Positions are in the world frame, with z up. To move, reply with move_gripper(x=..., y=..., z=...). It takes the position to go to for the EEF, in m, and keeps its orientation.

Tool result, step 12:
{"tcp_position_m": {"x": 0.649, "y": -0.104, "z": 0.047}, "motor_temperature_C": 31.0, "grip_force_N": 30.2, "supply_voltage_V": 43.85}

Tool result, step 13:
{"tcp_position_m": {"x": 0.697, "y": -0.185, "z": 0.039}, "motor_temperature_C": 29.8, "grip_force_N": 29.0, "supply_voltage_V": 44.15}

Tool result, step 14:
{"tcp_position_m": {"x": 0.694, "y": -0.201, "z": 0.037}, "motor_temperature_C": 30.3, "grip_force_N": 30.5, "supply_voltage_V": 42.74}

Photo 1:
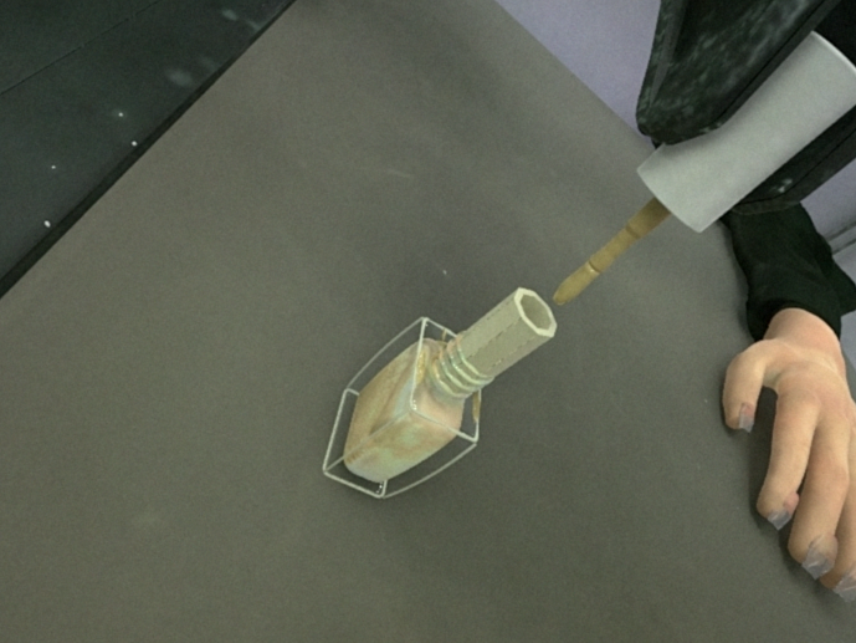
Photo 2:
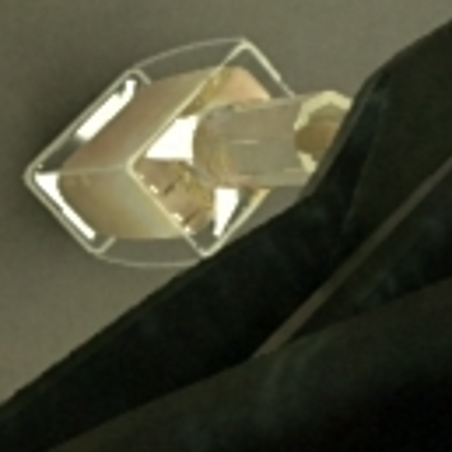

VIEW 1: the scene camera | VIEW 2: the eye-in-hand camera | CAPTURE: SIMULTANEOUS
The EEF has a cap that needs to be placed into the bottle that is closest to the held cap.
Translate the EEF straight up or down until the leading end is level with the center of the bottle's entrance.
move_gripper(x=0.694, y=-0.201, z=0.035)

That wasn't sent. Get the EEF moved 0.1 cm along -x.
move_gripper(x=0.693, y=-0.201, z=0.037)

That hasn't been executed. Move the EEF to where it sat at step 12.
move_gripper(x=0.649, y=-0.104, z=0.047)
